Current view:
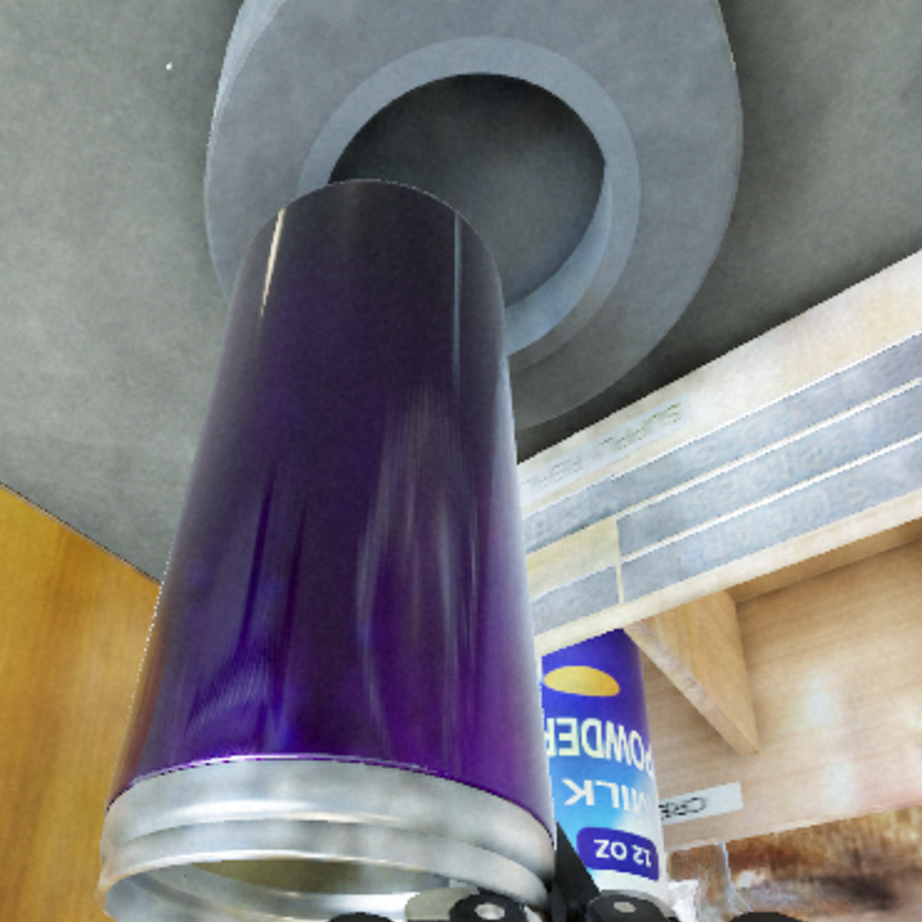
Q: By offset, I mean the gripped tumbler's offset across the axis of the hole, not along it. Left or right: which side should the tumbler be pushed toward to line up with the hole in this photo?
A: right
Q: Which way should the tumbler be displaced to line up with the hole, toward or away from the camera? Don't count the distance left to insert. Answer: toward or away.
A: toward
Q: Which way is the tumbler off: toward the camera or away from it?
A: Away from the camera, 4 mm.
